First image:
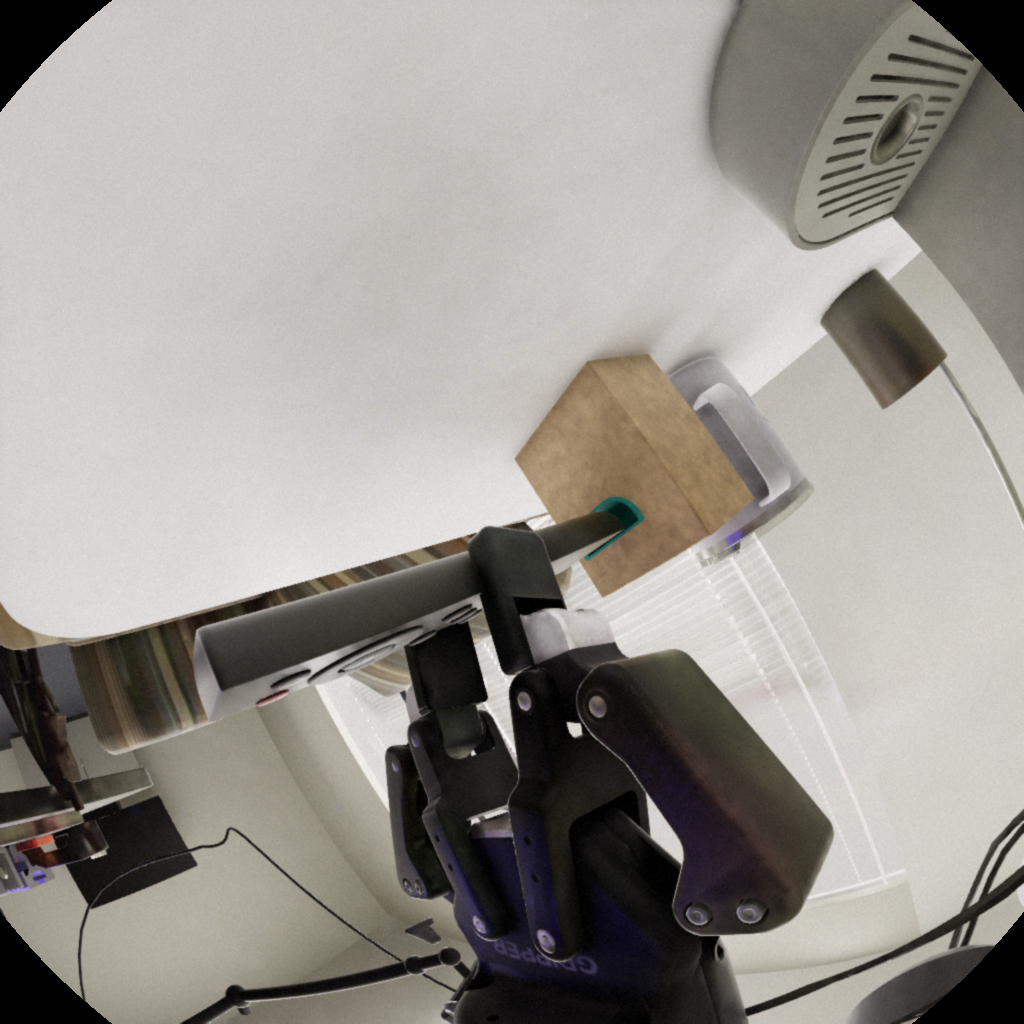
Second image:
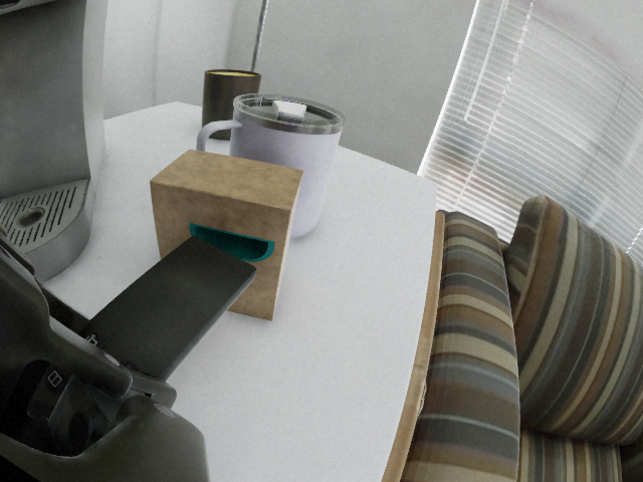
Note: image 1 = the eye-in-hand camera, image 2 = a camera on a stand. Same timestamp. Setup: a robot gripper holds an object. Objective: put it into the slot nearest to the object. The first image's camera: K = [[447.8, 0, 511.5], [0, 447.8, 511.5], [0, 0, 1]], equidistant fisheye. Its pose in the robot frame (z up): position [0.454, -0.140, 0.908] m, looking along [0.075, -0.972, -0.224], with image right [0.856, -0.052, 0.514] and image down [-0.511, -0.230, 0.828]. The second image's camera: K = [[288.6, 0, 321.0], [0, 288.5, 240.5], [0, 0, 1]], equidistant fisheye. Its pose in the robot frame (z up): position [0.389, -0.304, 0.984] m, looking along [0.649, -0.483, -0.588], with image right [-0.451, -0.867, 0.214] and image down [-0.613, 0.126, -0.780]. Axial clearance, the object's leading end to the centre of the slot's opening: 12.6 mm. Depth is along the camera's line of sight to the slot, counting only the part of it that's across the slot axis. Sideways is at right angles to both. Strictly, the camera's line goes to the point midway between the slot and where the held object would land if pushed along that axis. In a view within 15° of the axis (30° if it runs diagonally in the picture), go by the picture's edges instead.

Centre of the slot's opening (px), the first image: (603, 525)
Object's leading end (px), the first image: (584, 537)
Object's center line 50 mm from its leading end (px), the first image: (512, 566)
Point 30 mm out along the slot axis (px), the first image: (555, 551)
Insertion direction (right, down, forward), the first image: [0.76, -0.32, 0.57]
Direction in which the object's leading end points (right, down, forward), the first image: [0.60, -0.14, 0.79]
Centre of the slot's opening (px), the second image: (230, 245)
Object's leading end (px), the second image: (223, 260)
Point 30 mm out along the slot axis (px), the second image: (209, 287)
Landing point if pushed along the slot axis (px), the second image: (231, 244)
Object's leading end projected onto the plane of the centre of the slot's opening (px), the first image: (603, 527)

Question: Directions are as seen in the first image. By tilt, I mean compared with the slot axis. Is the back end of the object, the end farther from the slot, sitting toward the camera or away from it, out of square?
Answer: Toward the camera

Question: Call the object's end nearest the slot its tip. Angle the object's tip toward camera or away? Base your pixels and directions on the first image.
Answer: toward

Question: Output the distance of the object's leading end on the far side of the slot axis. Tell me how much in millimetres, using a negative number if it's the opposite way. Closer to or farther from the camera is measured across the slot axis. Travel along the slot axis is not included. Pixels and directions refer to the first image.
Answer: 0.6

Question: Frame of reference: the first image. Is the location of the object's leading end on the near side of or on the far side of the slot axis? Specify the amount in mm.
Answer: Far side, 0.6 mm

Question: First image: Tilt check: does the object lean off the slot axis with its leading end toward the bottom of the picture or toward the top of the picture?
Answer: Down

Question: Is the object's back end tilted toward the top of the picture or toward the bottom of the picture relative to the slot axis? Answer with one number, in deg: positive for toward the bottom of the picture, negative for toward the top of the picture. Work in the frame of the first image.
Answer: -3

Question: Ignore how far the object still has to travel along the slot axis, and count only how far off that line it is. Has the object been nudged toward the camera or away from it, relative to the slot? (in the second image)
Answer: Toward it

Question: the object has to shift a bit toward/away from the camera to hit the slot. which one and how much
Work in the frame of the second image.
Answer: away, 0.7 mm
